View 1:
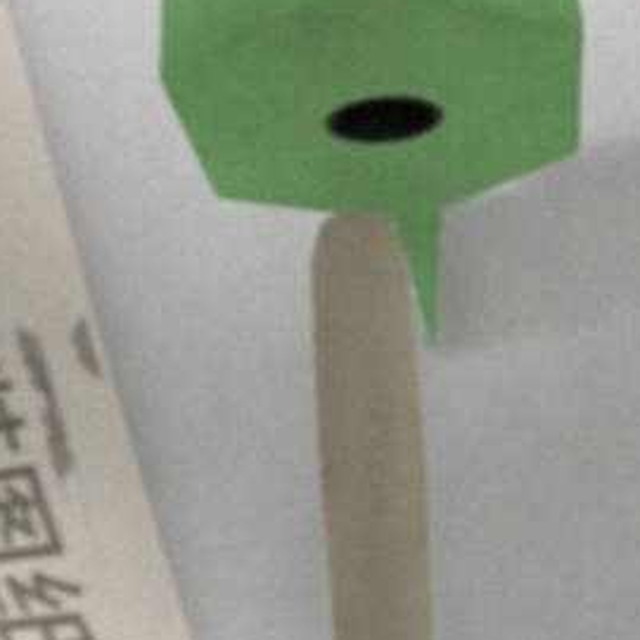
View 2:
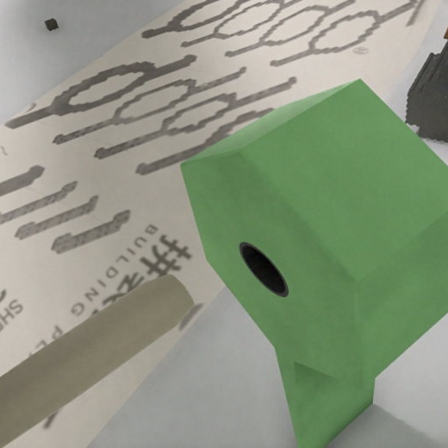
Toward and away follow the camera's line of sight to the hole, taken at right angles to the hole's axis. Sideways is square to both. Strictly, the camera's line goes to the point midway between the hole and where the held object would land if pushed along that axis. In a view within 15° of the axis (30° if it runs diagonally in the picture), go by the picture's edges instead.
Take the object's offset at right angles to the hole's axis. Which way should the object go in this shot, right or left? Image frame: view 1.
It should go right.
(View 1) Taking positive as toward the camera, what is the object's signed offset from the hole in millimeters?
+3.8 mm
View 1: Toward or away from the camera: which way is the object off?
Toward the camera
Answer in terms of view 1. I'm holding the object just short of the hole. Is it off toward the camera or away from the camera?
It's off toward the camera.
